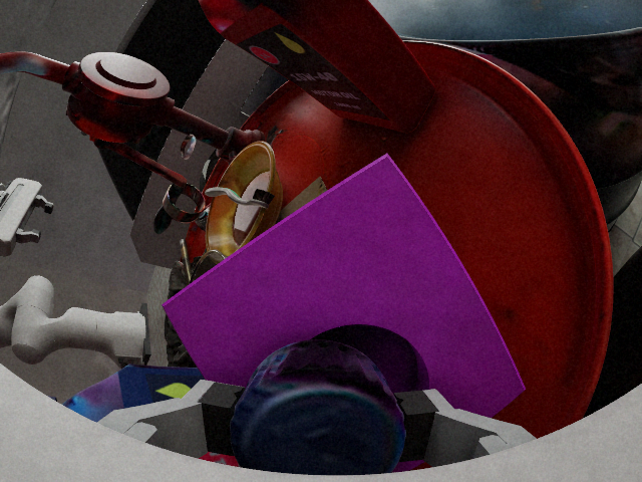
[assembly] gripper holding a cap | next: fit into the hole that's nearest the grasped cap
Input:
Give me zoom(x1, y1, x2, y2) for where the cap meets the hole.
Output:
zoom(160, 142, 500, 482)
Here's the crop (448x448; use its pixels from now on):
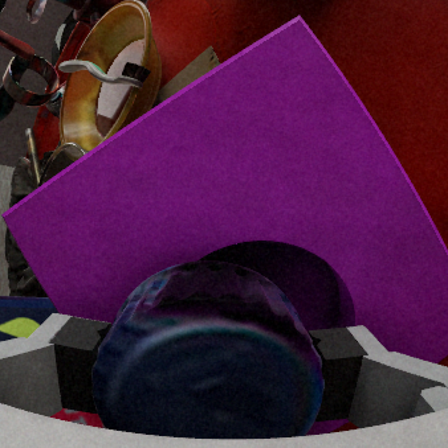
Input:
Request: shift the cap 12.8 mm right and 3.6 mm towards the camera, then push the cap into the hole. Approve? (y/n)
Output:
No. Tilt the cap's tail end 5° left and 4° away from the camera, pivoting on its leading end. Then make that move, and push it straight in.
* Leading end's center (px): [207, 350]
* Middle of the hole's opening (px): [258, 334]
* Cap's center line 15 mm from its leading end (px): [207, 377]
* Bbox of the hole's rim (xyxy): [160, 241, 355, 409]
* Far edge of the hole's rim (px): [253, 410]
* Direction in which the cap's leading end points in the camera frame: [-0.01, 0.16, 0.99]
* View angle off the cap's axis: 25°
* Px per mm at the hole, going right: 3.9
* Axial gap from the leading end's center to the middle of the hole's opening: 3.3 mm
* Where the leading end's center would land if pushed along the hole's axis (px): [208, 344]
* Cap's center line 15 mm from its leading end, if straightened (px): [201, 381]
